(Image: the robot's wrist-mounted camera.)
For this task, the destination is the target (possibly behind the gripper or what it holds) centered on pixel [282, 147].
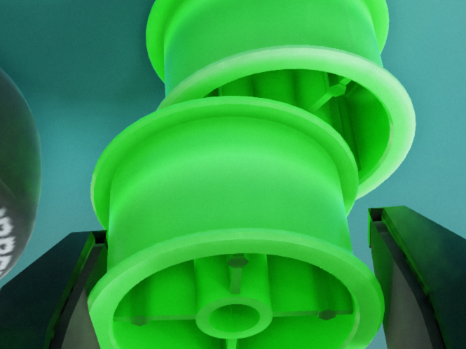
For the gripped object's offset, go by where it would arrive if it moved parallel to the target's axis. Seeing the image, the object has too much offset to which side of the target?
The left

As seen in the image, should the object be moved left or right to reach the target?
Right

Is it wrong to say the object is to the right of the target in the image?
Yes

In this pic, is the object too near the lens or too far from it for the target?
Too far

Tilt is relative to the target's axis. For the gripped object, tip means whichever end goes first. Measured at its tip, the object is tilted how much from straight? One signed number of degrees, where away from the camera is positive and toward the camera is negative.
+4°
